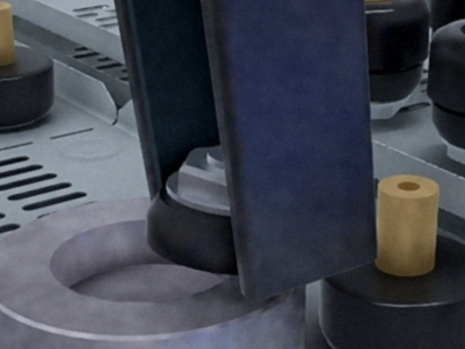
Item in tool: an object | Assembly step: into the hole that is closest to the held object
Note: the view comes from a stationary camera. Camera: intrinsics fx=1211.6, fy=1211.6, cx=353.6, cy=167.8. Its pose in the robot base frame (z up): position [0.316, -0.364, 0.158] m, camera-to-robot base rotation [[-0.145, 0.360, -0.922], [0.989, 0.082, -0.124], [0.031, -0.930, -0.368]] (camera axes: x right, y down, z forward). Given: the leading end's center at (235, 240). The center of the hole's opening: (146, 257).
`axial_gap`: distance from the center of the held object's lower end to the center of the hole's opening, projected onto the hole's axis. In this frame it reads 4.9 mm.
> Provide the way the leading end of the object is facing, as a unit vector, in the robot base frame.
[0.08, -0.06, -0.99]

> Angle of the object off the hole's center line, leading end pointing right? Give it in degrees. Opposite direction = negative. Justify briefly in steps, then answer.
Leading end at (235, 240)
10 mm back along its center line: (240, 183)
If it were straight, that would be at (235, 185)
The difference has a component of 5.1 px right
At about 6.12 px/mm, that's 5.1 / 6.12 = 0.8 mm
Its back end leans asin(0.8 / 10) = 5° that way, so its leading end points left
Answer: -5

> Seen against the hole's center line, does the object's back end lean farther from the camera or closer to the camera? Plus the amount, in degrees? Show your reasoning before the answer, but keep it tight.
If it were straight, the object would be seen about 65° from end-on
It's seen about 69° from end-on
Its back end leans 69 - 65 = 4° farther from the camera, so its leading end points closer to the camera
Answer: farther, 4 degrees

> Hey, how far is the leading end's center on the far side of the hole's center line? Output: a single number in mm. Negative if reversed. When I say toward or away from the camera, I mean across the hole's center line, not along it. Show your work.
Leading end at (235, 240), hole at (146, 257)
Gap along the axis ≈ 4.9 mm
Pushed straight in, it lands at (235, 267)
Its miss has a component of 12.1 px closer to the camera
Scale that way ≈ 2.6 px/mm
Offset = 12.1 / 2.6 = 4.7 mm
Answer: -4.7

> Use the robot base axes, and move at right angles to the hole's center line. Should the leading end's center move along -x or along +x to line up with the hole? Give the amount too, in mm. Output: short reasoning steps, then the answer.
Move right ≈ -14.9 mm, along [-0.28, 0.96, 0.00]
Move farther from the camera ≈ 4.6 mm, along [-0.96, -0.28, 0.00]
x: -14.9 × -0.28 + 4.6 × -0.96 = -0.2 mm
Answer: -x, 0.2 mm

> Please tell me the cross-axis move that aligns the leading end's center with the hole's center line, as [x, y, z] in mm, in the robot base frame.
[-0.3, -15.6, 0.0]
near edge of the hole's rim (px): (143, 302)
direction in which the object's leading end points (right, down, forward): [-0.11, 0.95, 0.30]
